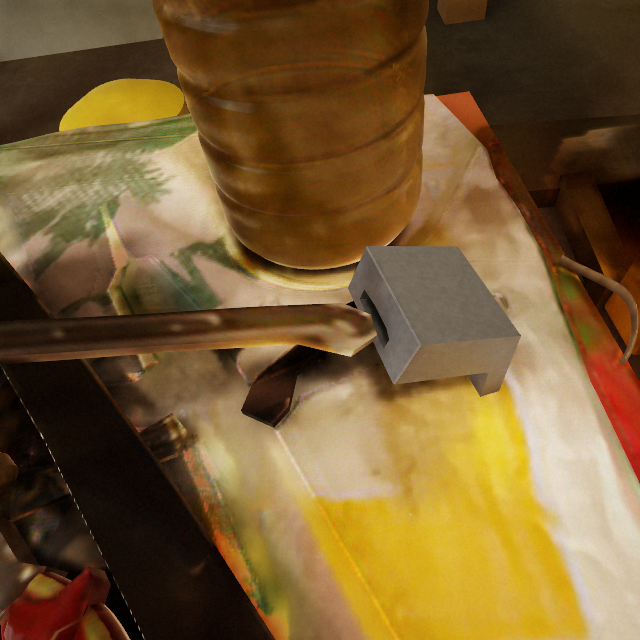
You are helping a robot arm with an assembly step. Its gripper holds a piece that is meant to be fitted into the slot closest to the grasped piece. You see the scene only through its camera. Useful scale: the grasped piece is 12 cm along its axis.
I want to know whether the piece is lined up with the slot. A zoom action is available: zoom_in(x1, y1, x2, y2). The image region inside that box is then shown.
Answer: zoom_in(130, 210, 420, 500)
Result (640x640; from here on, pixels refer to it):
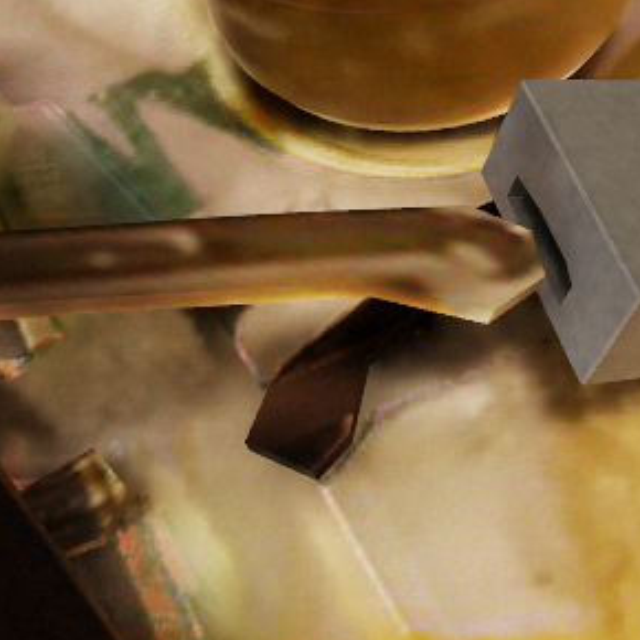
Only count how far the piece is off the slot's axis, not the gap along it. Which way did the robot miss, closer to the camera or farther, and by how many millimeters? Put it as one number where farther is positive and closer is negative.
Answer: -1.3 mm
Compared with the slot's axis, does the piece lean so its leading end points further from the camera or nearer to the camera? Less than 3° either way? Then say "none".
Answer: none
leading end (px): x=538, y=255
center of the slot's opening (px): x=539, y=236
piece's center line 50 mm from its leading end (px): x=143, y=286
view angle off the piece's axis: 59.5°
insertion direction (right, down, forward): [0.91, -0.06, 0.40]
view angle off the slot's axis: 59.8°
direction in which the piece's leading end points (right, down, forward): [0.91, -0.06, 0.41]
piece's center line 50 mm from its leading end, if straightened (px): x=143, y=284
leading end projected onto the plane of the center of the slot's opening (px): x=545, y=255
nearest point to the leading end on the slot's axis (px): x=531, y=236
